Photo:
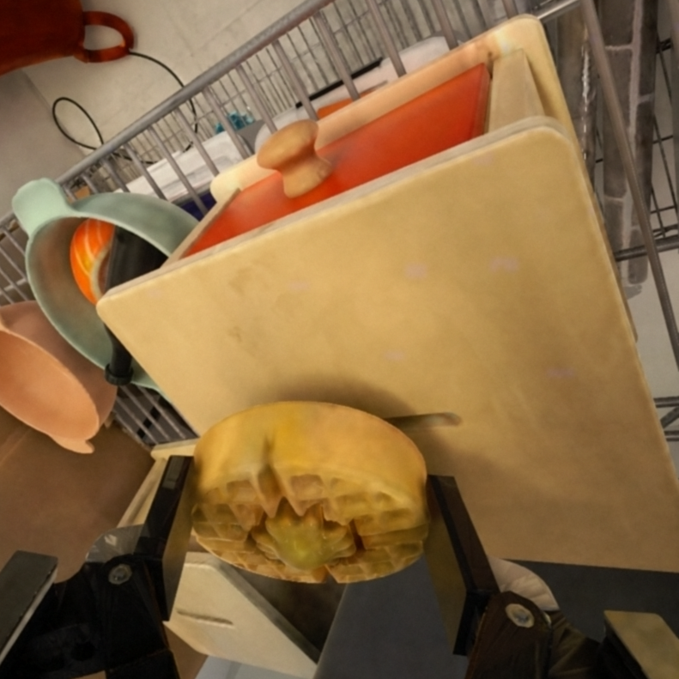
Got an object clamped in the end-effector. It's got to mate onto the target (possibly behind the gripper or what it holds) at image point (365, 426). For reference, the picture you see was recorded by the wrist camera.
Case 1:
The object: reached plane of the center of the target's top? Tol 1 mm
No

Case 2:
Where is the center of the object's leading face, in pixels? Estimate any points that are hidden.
(305, 468)

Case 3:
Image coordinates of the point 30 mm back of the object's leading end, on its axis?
(303, 563)

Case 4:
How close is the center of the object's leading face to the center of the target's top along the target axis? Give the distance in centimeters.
1.60 cm

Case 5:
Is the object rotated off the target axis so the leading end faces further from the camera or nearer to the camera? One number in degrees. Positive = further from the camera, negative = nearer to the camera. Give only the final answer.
1.2

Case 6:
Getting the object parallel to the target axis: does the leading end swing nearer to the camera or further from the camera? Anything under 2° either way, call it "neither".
neither

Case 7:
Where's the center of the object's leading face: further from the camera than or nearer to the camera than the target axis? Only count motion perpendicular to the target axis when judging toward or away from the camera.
Further

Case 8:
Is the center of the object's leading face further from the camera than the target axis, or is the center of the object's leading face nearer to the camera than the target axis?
Further

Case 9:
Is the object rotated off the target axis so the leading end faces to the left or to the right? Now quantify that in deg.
Left, 14.9°

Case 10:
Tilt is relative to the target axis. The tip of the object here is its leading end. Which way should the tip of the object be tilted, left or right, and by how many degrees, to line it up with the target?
Right, 14.9 degrees

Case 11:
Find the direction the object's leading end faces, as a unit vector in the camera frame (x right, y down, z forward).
[0.12, -0.65, 0.75]

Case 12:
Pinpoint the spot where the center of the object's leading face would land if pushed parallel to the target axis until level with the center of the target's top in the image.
(318, 429)

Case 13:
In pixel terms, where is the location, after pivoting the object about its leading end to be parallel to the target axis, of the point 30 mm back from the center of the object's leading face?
(276, 556)

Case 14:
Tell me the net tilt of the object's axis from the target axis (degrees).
14.9°
